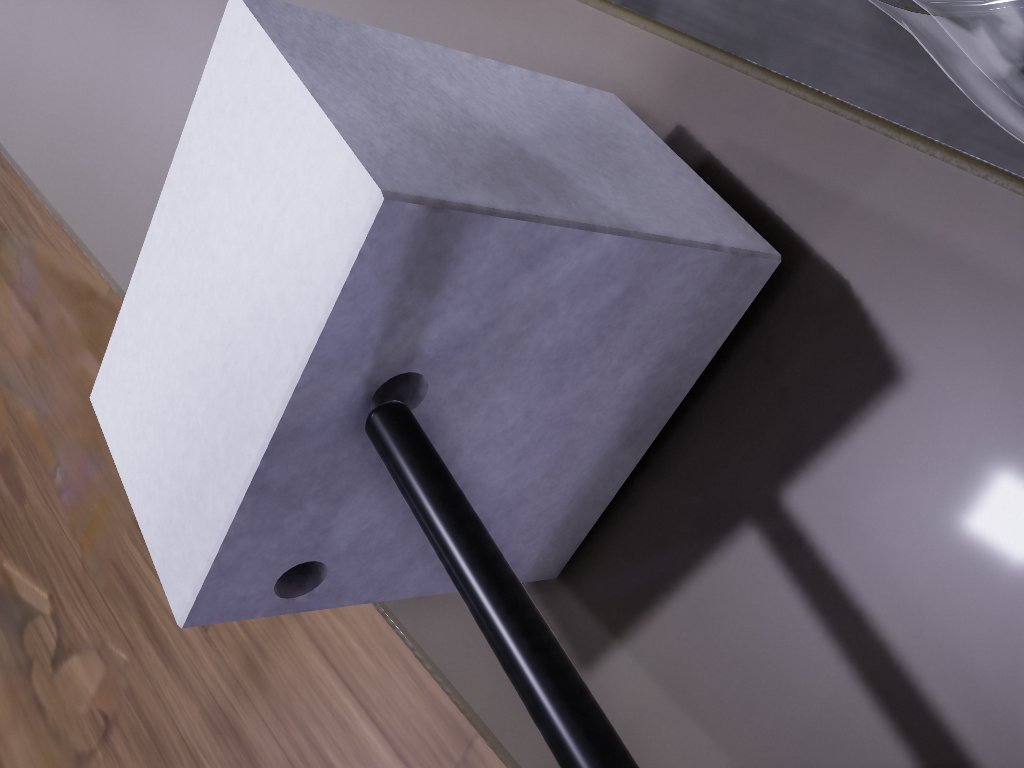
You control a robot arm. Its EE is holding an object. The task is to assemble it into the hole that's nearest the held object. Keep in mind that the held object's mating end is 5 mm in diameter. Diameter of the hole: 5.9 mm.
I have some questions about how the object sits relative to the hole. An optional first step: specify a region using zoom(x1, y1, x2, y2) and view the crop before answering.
zoom(240, 260, 620, 640)
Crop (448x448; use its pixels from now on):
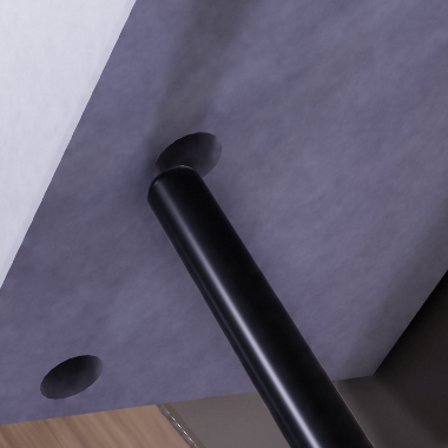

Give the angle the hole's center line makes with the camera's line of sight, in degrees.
52 degrees

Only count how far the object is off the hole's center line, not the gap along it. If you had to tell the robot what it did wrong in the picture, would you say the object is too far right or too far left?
I'd say it's too far left.

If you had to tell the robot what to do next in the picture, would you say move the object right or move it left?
I'd say move it right.

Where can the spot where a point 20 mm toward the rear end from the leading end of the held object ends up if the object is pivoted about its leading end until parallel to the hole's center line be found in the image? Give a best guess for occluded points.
(288, 377)

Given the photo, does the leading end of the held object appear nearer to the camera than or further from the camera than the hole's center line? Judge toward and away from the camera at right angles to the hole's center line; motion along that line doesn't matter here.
Nearer

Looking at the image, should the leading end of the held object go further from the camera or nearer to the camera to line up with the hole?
Further

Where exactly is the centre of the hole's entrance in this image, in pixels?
(188, 160)

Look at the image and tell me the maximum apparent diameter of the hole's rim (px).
74 px

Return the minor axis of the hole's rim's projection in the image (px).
45 px

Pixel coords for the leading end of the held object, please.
(168, 180)

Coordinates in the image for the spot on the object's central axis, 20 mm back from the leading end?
(295, 388)

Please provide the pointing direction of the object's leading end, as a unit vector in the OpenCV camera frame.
[-0.51, -0.72, 0.47]

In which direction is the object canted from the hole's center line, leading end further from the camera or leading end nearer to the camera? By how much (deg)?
Nearer, 7 degrees

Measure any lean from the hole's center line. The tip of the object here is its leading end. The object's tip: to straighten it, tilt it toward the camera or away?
Away, by 7°.

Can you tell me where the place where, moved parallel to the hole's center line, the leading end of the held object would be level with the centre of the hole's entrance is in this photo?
(162, 170)

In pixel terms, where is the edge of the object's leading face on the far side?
(176, 192)
